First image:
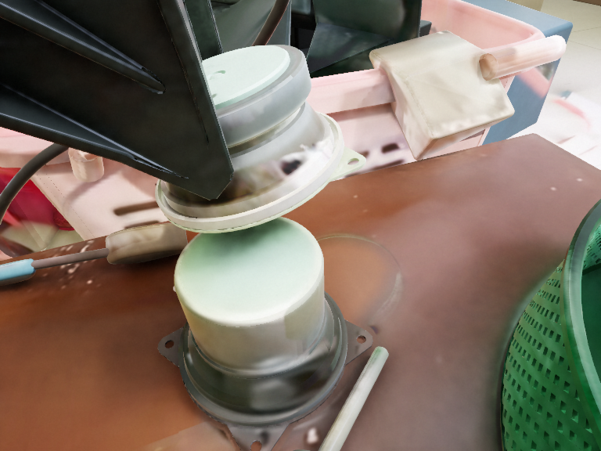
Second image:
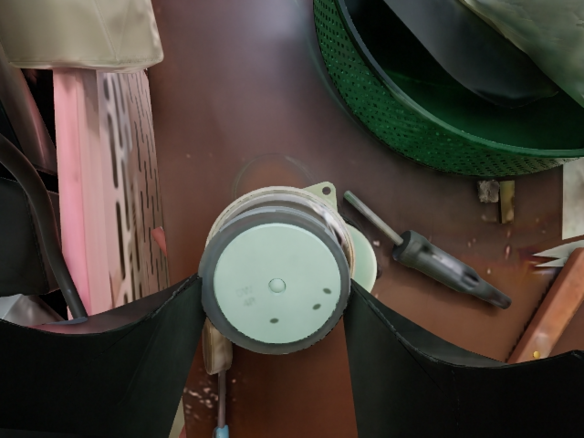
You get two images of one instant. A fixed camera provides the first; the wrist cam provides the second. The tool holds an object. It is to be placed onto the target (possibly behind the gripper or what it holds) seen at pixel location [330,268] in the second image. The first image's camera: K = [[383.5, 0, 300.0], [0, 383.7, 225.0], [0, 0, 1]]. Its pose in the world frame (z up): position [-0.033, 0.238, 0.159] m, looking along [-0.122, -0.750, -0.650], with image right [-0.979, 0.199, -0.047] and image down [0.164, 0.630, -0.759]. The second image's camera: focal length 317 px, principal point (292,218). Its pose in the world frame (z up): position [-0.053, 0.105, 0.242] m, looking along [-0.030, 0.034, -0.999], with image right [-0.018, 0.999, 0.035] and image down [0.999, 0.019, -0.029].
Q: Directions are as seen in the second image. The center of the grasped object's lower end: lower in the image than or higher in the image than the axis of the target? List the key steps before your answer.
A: Leading end at (280,259), target at (330,268)
Gap along the axis ≈ 20.7 mm
Pushed straight on, it lands at (280,256)
Its miss has a component of 12.6 px toward the top of the picture
Scale that way ≈ 1.73 px/mm
Offset = 12.6 / 1.73 = 7.3 mm
Answer: higher
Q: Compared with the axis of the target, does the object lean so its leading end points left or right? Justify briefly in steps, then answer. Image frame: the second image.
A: Leading end at (280,259)
30 mm back along its center line: (277,281)
If it were straight, that would be at (280,266)
The difference has a component of 3.2 px left
At about 2.39 px/mm, that's 3.2 / 2.39 = 1.3 mm
Its rear end leans asin(1.3 / 30) = 2° that way, so its leading end points right
Answer: right
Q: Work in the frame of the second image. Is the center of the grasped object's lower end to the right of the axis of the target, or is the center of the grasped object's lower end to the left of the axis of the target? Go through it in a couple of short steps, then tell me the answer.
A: Leading end at (280,259), target at (330,268)
Gap along the axis ≈ 20.7 mm
Pushed straight on, it lands at (280,256)
Its miss has a component of 49.9 px left
Scale that way ≈ 1.72 px/mm
Offset = 49.9 / 1.72 = 29.0 mm
Answer: left
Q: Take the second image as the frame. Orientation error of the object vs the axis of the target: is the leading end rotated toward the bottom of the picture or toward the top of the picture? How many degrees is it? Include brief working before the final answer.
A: Leading end at (280,259)
30 mm back along its center line: (277,281)
If it were straight, that would be at (280,266)
The difference has a component of 15.2 px toward the bottom of the picture
At about 2.39 px/mm, that's 15.2 / 2.39 = 6.4 mm
Its rear end leans asin(6.4 / 30) = 12° that way, so its leading end points toward the top of the picture
Answer: up, 12°
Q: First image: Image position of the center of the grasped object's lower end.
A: (251,167)
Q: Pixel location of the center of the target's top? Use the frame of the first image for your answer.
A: (248,257)
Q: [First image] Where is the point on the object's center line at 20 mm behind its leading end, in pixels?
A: (232,122)
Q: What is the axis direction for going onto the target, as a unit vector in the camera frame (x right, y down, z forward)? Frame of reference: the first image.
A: [0.05, 0.76, 0.65]
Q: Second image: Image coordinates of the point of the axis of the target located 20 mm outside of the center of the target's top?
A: (336,273)
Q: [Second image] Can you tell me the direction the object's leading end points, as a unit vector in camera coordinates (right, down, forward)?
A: [0.01, -0.18, 0.98]
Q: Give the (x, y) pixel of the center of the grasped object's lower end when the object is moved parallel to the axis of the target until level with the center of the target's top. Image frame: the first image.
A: (257,208)
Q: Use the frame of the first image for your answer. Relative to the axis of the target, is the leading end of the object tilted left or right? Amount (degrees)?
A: right, 12°
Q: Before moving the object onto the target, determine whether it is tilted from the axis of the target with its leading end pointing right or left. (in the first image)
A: right
